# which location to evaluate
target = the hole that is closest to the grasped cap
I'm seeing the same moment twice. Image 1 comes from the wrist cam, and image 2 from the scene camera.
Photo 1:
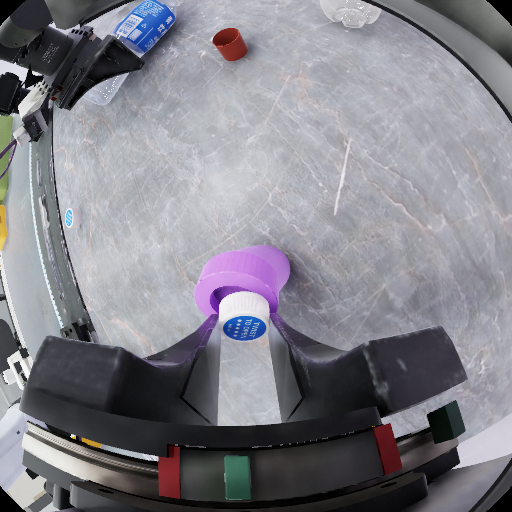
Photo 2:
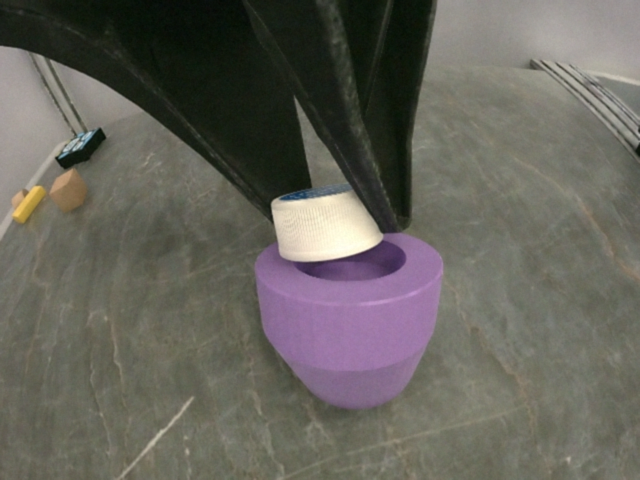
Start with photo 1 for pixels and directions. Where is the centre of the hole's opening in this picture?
(235, 304)

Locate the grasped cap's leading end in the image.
(244, 308)

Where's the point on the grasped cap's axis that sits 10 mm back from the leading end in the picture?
(244, 321)

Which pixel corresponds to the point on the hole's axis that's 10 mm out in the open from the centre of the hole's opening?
(232, 316)

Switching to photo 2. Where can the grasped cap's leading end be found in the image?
(331, 243)

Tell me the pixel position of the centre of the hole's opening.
(348, 255)

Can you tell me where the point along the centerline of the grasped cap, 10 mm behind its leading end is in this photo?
(325, 210)

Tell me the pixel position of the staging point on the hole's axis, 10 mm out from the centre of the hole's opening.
(348, 221)

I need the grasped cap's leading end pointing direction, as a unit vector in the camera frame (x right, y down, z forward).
[0.17, 0.95, 0.25]

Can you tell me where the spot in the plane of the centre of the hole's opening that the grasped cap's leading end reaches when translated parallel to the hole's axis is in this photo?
(331, 251)

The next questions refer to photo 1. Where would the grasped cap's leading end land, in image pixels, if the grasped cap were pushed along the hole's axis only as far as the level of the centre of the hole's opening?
(244, 305)

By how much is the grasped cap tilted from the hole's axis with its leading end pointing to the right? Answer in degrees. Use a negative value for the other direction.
-9

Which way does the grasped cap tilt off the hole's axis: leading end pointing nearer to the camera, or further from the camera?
Further

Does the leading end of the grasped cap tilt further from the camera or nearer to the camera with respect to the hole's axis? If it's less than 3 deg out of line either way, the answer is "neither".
neither
